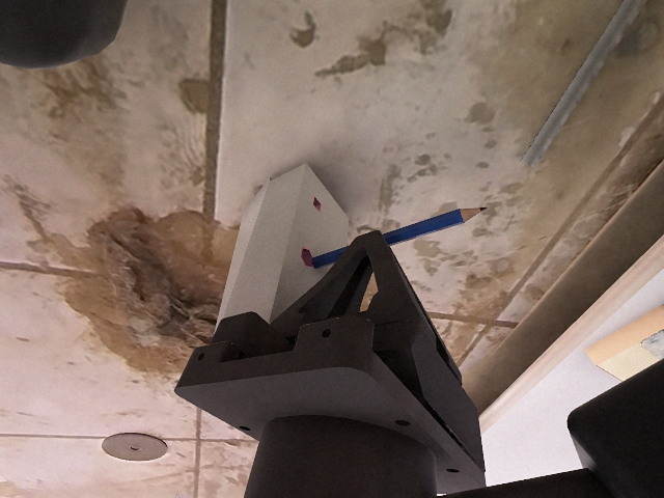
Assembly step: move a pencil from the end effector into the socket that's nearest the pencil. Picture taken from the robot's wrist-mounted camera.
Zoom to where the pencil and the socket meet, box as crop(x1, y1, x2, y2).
crop(260, 220, 370, 330)
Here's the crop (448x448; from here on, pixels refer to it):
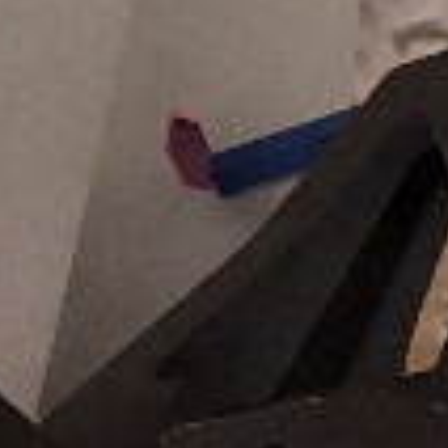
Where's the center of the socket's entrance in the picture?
[191, 153]
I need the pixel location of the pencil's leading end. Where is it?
[222, 176]
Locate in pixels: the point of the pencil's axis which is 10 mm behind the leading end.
[281, 157]
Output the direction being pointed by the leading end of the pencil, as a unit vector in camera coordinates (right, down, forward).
[-0.84, 0.28, 0.46]
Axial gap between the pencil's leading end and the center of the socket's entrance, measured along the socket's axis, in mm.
1.8 mm
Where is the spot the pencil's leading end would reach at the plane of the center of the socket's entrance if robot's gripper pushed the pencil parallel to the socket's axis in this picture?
[211, 180]
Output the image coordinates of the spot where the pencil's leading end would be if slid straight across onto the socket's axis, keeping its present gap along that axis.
[202, 150]
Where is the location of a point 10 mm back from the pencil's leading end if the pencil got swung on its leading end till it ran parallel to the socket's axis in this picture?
[281, 157]
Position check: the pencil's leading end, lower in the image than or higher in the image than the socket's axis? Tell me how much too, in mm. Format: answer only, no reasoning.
4.5 mm lower
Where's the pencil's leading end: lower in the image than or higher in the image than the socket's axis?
lower
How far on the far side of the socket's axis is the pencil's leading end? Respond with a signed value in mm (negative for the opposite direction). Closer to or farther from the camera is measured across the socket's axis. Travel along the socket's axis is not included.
3.0
